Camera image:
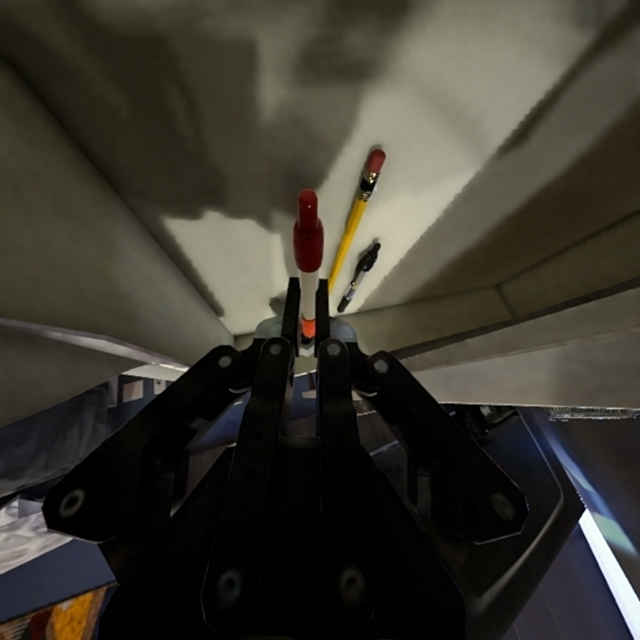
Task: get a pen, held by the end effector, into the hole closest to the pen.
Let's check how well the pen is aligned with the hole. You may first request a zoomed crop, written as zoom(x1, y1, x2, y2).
zoom(260, 270, 360, 370)
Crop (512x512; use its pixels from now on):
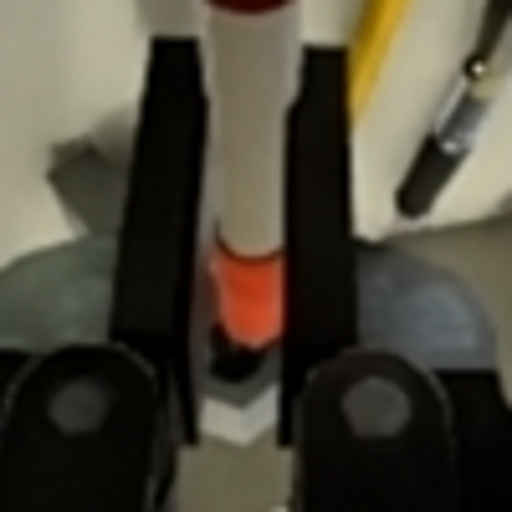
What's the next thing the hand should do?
Move the pen 4 mm to the left and 2 mm toward the bottom of the picture. Then push it straight in.
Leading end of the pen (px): [255, 336]
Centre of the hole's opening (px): [232, 351]
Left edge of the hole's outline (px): [198, 350]
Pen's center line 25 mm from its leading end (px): [254, 295]
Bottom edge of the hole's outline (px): [231, 384]
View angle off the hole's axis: 14 degrees
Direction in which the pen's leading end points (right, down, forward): [-0.05, 0.34, 0.94]
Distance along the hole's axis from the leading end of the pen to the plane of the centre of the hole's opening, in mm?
Hard to tell when looking along the axis: probably 0 to 7 mm. A look from the side would settle it.
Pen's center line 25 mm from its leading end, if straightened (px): [255, 298]
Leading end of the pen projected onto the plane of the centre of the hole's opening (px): [255, 340]
